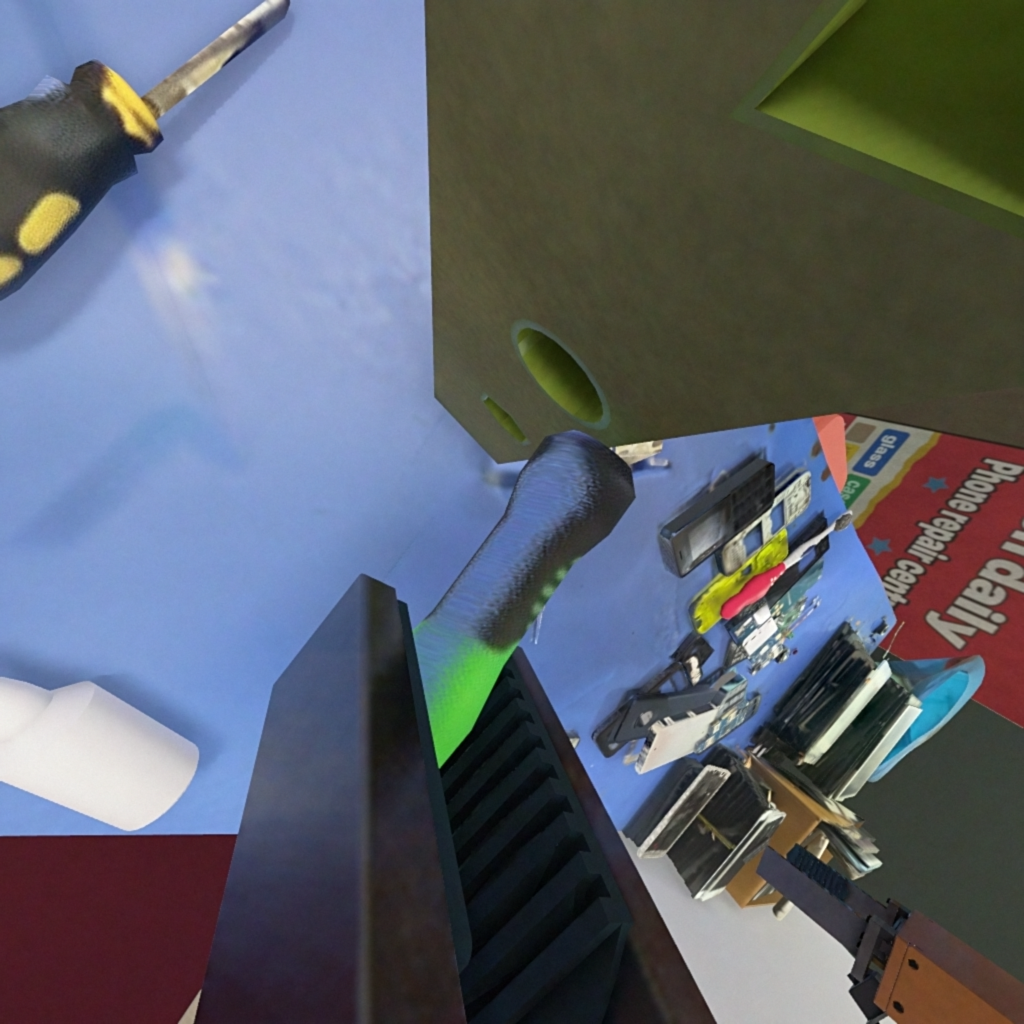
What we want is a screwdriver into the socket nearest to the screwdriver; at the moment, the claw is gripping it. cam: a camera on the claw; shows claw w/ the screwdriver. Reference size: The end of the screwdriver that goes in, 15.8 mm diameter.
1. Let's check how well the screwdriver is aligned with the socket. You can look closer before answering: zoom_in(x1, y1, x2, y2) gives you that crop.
zoom_in(300, 170, 930, 800)
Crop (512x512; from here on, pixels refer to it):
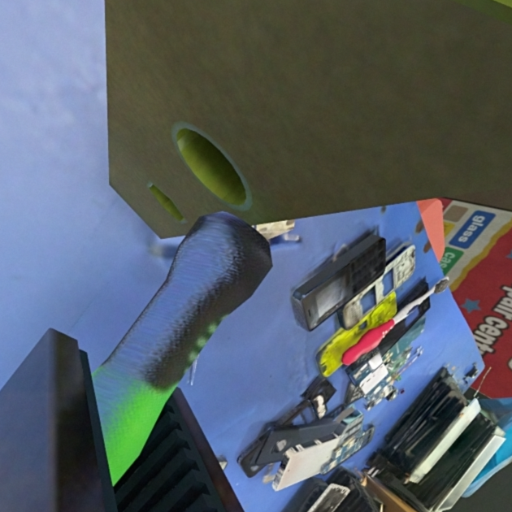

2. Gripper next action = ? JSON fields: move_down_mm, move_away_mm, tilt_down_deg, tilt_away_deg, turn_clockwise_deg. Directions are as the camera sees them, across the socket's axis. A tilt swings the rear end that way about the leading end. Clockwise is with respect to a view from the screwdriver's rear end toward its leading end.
{"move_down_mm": -12.2, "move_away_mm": 1.6, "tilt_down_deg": -10, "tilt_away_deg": -4, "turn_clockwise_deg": 0}
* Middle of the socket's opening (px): (210, 169)
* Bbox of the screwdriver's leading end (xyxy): [213, 206, 275, 251]
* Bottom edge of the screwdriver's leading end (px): (274, 251)
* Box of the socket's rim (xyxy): [176, 128, 245, 205]
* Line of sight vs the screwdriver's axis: 78°
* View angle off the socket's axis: 70°
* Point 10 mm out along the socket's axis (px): (171, 206)
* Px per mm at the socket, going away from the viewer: 2.0
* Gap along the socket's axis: 3.8 mm
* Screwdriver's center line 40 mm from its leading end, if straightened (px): (83, 388)
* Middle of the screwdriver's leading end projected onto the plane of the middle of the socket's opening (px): (258, 215)
